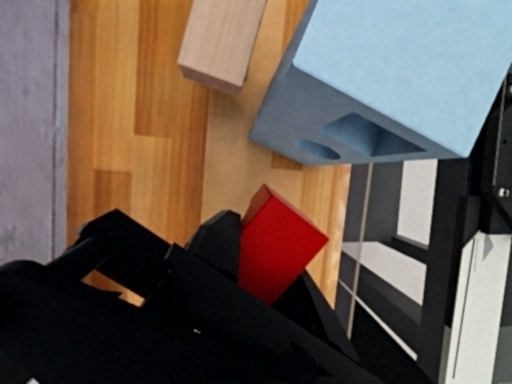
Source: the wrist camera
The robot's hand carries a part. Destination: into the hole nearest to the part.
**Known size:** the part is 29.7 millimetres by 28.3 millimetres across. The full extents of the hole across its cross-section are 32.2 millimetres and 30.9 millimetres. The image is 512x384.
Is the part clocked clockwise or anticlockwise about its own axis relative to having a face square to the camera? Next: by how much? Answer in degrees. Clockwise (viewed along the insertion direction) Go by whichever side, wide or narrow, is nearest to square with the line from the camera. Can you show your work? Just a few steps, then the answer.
Across its leading end, its midline runs from (267, 187) to (317, 227)
Square to the camera, that would run from (267, 186) to (320, 230)
So it's rolled about 21° clockwise
Answer: clockwise, 21°
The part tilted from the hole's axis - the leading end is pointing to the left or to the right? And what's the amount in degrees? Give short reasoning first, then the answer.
Leading end at (293, 207)
30 mm back along its center line: (251, 257)
If it were straight, that would be at (267, 269)
The difference has a component of 19.2 px to the left
At about 2.23 px/mm, that's 19.2 / 2.23 = 8.6 mm
Its back end leans asin(8.6 / 30) = 17° that way, so its leading end points to the right
Answer: right, 17°
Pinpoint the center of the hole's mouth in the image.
(363, 138)
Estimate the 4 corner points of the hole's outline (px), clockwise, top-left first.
(314, 129), (353, 111), (428, 151), (370, 157)
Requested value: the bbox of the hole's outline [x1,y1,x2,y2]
[314, 111, 428, 157]
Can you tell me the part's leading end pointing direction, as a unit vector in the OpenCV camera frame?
[0.63, -0.77, -0.11]
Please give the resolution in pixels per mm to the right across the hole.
2.6
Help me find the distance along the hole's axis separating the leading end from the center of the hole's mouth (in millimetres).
38.0 mm
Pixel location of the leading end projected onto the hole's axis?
(327, 222)
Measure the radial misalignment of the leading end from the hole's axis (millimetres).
15.2 mm
